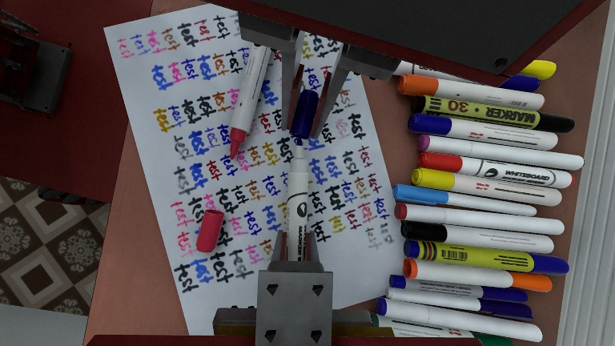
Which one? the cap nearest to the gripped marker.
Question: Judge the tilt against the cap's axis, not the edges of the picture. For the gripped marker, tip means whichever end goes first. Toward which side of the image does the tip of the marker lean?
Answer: Left
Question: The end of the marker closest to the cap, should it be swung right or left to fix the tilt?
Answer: It should be swung right.
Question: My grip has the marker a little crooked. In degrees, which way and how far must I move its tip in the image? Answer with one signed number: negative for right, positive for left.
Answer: -13°
